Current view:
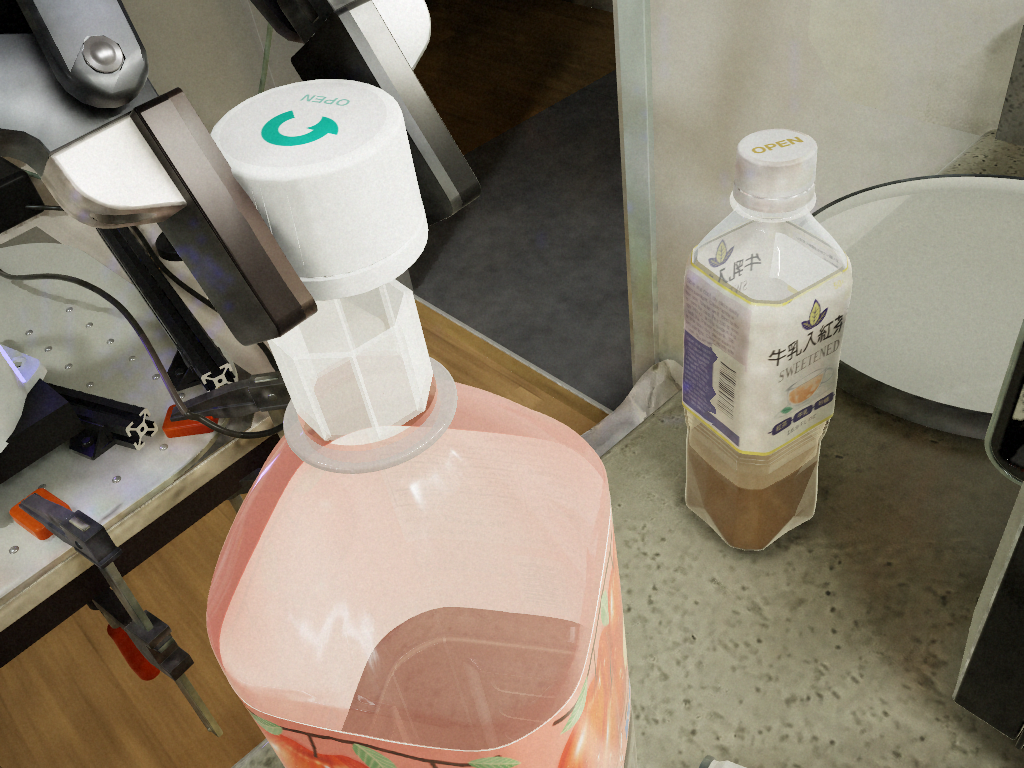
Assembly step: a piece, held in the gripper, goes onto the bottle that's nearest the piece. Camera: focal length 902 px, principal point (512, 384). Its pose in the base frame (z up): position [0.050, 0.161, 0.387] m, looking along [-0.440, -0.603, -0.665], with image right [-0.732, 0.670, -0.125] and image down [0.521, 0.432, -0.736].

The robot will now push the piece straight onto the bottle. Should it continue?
Not yet. Swing the piece's back end 3.8 degrees away from the camera, pivoting on its leading end. Move the piece 3.3 mm left and 6.1 mm toward the camera. Then slide it straight on.
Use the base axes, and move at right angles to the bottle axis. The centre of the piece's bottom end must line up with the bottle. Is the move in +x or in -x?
+x
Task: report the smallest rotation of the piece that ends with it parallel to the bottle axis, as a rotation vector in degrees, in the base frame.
[4, -1, 0]
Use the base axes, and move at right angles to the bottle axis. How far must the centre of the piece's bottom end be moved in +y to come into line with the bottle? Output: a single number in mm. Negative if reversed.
4.1
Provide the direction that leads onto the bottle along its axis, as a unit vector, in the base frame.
[0.00, 0.00, -1.00]
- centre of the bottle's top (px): (338, 311)
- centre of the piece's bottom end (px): (337, 243)
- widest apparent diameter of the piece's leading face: 185 px
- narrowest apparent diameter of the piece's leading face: 104 px
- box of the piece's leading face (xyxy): [245, 192, 427, 302]
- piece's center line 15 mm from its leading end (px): (316, 167)
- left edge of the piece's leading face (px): (246, 267)
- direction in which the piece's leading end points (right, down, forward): [0.09, 0.70, 0.71]
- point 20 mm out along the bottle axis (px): (306, 212)
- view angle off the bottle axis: 55.2 degrees
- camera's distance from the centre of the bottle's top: 16.0 cm
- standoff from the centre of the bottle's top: 9.6 mm
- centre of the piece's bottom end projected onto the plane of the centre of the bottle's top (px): (350, 288)
